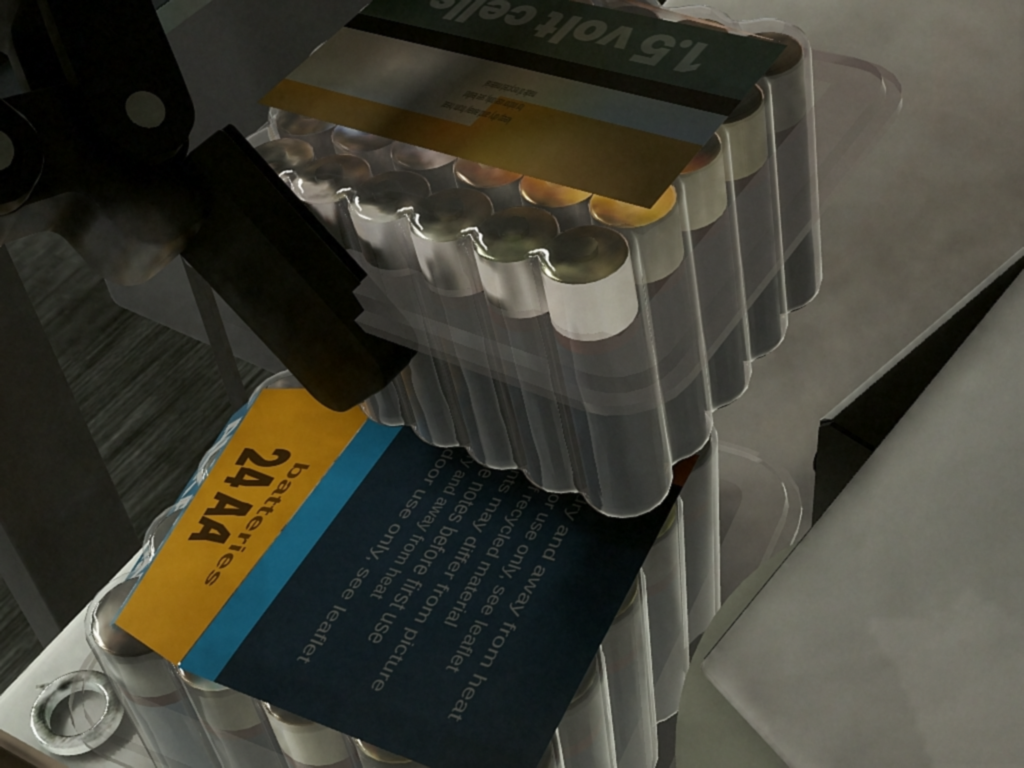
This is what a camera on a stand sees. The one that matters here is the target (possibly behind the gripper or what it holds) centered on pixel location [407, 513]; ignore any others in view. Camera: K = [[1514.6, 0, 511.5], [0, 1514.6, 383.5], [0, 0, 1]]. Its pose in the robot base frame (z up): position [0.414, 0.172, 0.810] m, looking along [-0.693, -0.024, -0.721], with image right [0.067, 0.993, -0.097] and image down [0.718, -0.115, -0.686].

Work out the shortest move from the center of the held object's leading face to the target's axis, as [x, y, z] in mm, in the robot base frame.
[19.5, -24.0, 0.0]
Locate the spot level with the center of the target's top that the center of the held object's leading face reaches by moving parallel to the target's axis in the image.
(558, 397)
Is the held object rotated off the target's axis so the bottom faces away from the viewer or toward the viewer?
Toward
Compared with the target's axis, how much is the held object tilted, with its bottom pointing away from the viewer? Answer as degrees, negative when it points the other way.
-3
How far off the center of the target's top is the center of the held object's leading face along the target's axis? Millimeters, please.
14.4 mm
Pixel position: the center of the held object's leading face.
(551, 331)
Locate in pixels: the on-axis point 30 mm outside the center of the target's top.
(373, 370)
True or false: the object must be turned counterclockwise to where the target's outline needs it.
True
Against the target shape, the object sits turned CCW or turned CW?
CW
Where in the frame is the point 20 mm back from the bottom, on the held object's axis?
(528, 225)
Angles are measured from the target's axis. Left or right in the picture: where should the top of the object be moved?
Right
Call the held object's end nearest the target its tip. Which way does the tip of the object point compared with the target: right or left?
Right
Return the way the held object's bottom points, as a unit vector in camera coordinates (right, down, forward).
[0.18, 0.71, 0.68]
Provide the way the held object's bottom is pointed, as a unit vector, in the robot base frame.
[0.04, 0.08, -1.00]
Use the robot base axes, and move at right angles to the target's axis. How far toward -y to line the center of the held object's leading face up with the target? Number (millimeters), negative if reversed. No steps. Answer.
24.0
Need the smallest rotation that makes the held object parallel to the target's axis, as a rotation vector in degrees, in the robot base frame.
[-5, 3, 0]
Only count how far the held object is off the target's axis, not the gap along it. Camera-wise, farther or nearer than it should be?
Farther
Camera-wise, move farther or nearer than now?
Nearer
